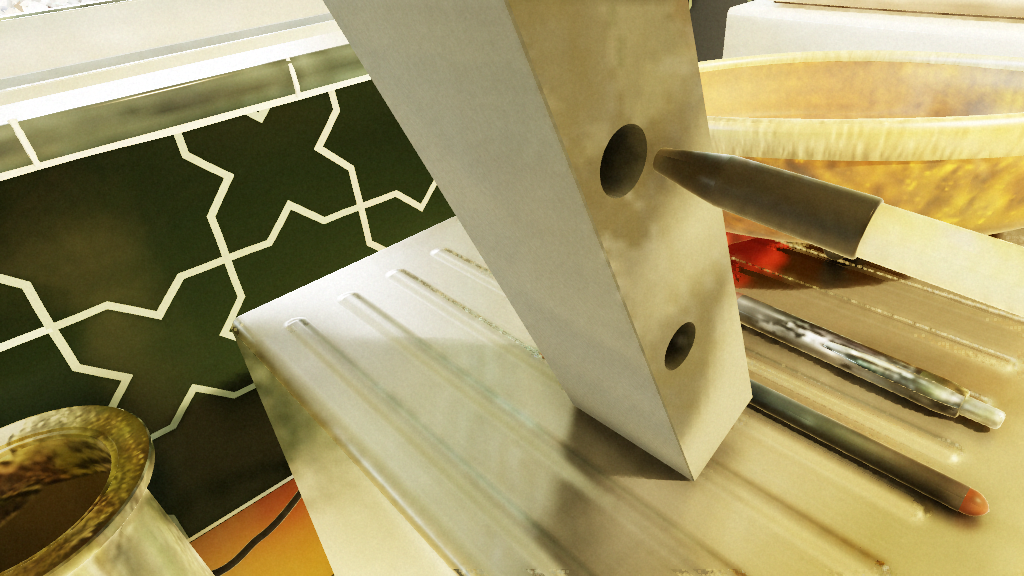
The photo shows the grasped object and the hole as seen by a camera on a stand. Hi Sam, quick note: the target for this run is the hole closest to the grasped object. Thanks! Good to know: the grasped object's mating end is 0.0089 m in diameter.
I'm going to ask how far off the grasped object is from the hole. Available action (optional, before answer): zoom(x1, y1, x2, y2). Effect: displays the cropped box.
zoom(500, 0, 840, 340)
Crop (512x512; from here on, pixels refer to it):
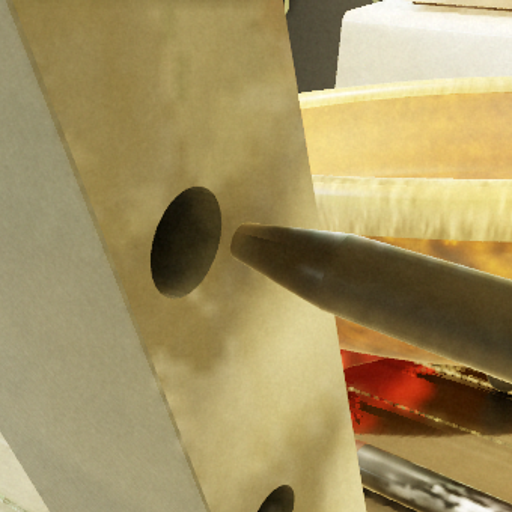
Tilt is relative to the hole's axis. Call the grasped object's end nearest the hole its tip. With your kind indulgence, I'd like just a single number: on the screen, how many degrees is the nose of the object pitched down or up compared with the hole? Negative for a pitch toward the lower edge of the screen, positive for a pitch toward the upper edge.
+4°
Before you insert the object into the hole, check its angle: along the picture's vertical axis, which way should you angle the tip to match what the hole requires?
Down
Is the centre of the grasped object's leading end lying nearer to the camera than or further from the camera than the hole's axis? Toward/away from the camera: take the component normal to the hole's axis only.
further
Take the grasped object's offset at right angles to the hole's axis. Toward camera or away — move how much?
2.0 mm toward the camera.
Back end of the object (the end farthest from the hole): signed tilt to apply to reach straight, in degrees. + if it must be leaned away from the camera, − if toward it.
-7°
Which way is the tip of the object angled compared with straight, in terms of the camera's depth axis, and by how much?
Toward the camera, 7°
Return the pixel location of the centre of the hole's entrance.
[187, 243]
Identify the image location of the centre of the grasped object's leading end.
[238, 239]
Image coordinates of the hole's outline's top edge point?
[204, 186]
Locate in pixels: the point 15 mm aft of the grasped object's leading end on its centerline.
[363, 281]
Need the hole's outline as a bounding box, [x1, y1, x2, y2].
[150, 186, 221, 298]
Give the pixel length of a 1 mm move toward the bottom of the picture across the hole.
8.9
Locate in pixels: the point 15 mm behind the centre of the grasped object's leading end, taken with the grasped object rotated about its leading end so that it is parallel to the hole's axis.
[360, 270]
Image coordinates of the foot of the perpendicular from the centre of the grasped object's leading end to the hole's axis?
[223, 253]
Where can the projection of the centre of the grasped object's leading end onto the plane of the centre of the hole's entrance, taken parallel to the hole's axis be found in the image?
[201, 229]
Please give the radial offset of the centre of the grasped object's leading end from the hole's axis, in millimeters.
2.7
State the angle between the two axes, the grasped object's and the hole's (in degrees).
8
